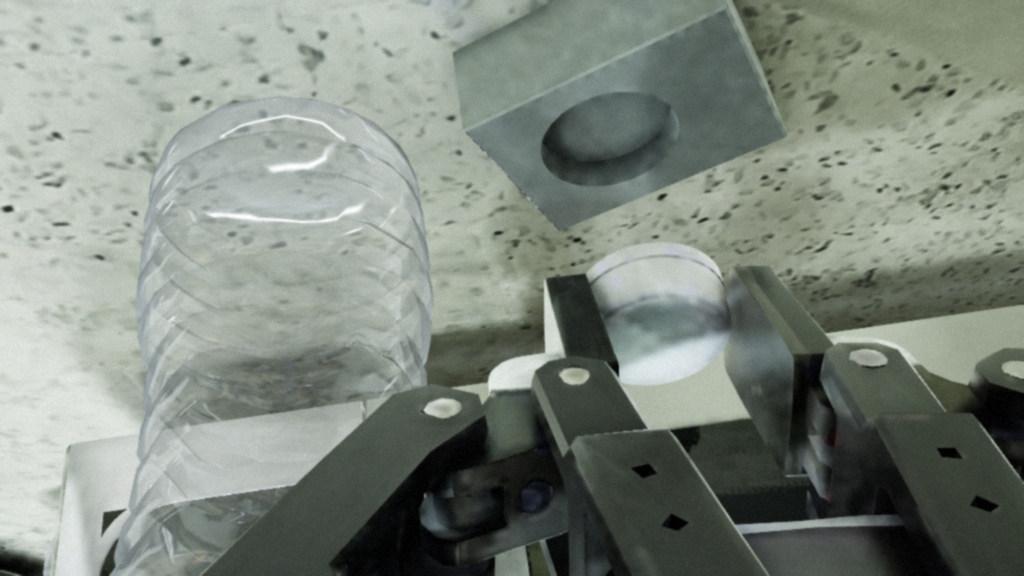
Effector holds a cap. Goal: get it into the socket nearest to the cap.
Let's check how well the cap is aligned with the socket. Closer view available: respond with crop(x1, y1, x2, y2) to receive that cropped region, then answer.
crop(470, 0, 880, 410)
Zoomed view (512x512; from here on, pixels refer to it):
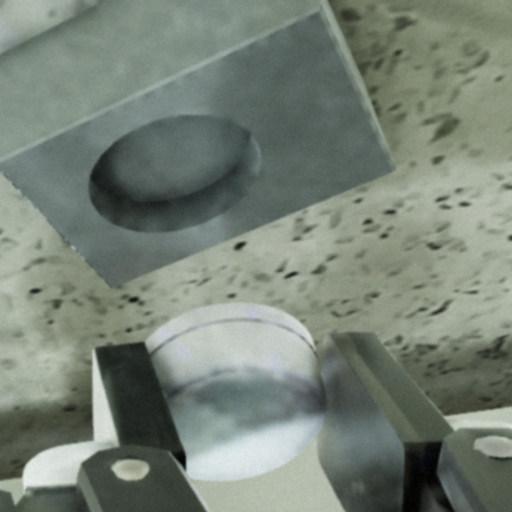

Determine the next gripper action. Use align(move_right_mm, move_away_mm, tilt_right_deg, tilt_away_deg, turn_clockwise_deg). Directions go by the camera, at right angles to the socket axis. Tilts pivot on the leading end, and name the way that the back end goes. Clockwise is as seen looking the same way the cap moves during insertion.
align(-0.2, -2.1, 0, 12, 0)

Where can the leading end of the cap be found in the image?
(221, 367)

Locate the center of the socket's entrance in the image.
(174, 177)

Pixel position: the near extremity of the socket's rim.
(160, 119)

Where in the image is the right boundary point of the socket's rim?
(262, 154)

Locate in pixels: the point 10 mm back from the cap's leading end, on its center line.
(234, 418)

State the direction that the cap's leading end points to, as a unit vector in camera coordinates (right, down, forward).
[-0.08, -0.73, 0.68]

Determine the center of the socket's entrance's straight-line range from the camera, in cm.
19.5 cm

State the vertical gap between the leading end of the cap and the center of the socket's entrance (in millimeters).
35.8

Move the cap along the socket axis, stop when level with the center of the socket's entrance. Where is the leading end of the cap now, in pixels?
(177, 184)

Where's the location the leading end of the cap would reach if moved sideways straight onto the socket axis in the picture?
(218, 361)
